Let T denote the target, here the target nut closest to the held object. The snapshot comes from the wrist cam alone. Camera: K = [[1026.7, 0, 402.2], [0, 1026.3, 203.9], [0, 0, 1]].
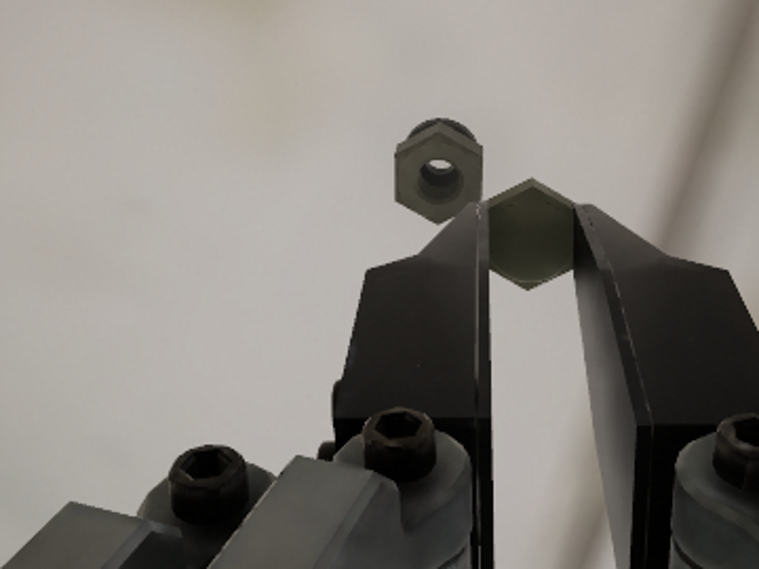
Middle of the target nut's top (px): (438, 180)

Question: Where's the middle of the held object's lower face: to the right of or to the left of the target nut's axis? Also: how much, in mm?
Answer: 13.5 mm right

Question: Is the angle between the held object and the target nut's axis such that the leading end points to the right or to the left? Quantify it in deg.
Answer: 1° left

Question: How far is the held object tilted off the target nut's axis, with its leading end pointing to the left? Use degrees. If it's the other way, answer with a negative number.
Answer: 1
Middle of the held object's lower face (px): (528, 227)
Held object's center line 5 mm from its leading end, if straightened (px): (529, 243)
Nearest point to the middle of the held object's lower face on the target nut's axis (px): (427, 246)
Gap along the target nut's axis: 24.5 mm
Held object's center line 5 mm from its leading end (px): (530, 242)

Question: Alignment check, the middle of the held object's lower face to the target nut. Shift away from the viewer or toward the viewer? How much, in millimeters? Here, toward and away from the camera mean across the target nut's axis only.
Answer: 3.6 mm away

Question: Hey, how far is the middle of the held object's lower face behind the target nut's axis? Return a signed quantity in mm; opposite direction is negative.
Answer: -3.6
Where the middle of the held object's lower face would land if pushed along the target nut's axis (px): (525, 164)
